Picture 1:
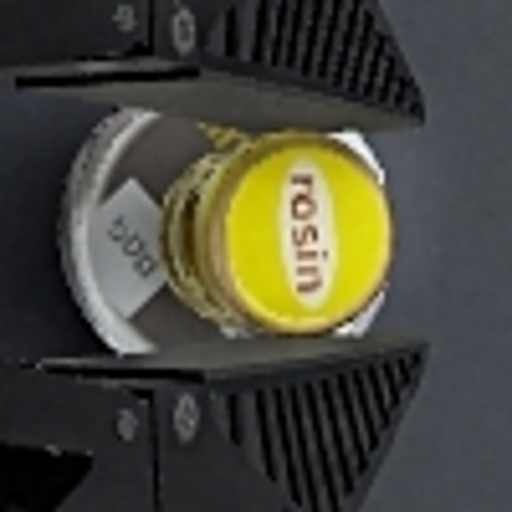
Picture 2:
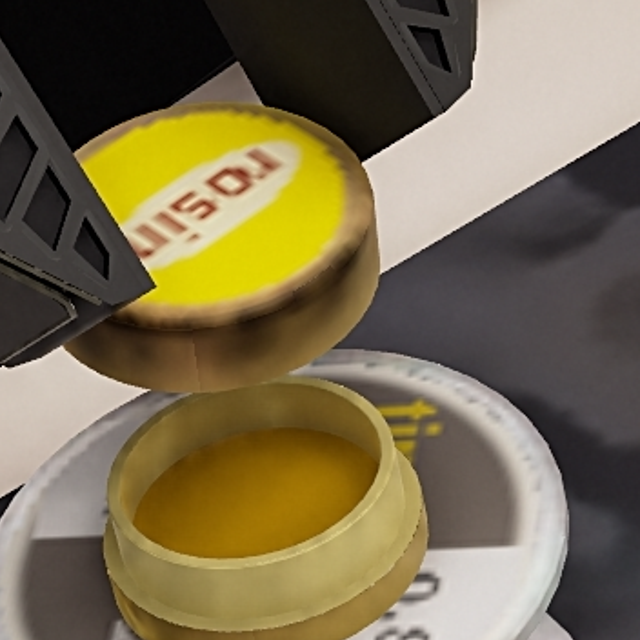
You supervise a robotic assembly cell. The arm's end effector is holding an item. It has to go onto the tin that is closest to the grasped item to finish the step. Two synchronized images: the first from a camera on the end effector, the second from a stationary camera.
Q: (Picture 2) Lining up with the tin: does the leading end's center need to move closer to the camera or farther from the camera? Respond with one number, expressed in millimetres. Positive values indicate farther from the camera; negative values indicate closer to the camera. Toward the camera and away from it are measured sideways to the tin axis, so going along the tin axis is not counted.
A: -0.5
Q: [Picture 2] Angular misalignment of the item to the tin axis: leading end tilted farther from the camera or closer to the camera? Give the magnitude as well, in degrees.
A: Farther, 4.7°
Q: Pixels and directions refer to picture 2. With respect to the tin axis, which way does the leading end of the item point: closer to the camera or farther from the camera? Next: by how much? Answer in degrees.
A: Farther, 4.7°
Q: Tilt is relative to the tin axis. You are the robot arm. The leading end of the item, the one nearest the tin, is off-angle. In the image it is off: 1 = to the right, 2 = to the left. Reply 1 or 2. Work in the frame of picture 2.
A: 2
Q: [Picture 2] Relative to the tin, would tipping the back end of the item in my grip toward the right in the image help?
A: No
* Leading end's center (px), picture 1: [287, 234]
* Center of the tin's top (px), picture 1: [256, 237]
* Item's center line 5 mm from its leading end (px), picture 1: [299, 233]
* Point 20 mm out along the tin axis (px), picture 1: [285, 238]
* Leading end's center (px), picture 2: [209, 275]
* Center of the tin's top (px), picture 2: [249, 467]
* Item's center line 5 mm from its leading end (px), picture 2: [203, 232]
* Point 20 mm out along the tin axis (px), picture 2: [208, 297]
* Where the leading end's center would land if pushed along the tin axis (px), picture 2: [253, 463]
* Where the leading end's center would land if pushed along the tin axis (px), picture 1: [255, 233]
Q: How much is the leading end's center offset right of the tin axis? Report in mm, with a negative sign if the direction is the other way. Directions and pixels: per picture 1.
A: -0.2
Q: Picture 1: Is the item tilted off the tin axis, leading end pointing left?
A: Yes
